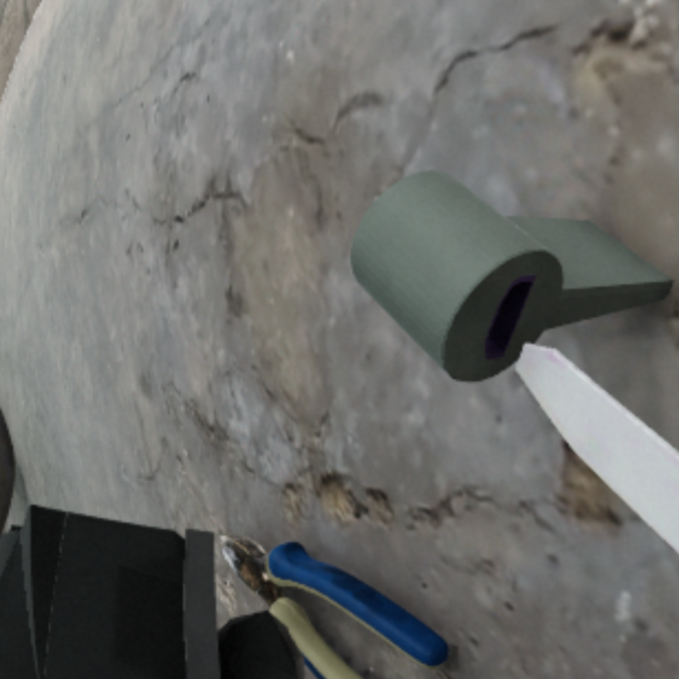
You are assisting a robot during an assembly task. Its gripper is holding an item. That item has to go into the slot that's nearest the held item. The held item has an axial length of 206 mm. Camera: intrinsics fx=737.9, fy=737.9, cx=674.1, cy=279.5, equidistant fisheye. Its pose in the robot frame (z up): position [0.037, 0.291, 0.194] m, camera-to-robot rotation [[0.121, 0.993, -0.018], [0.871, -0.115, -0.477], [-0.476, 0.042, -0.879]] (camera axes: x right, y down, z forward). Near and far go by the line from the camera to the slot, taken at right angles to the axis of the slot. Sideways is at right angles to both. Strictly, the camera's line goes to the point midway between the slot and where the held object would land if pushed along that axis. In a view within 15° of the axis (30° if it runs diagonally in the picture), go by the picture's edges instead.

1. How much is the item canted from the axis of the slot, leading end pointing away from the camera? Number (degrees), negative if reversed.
6
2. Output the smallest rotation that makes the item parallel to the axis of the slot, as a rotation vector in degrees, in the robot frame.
[-5, 4, -1]
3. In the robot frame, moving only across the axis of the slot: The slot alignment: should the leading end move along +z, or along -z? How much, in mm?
1.8 mm -z
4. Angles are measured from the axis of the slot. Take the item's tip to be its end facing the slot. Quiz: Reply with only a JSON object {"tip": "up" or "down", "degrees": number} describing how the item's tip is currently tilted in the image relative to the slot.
{"tip": "up", "degrees": 3}
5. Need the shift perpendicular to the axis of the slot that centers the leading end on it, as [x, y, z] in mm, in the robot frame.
[-2.7, 2.2, -1.8]
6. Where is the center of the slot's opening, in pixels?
(506, 319)
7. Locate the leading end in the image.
(521, 355)
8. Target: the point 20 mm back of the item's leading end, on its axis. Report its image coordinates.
(579, 412)
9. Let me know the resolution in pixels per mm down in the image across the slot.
4.5
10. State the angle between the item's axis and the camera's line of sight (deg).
56
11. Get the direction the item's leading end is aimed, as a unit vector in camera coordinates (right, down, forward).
[-0.70, -0.53, 0.48]
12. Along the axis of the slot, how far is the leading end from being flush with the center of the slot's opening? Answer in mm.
8.7 mm
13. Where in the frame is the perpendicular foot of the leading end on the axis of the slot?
(532, 341)
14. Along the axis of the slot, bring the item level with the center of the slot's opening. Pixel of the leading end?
(495, 332)
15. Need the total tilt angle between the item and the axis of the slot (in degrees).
6
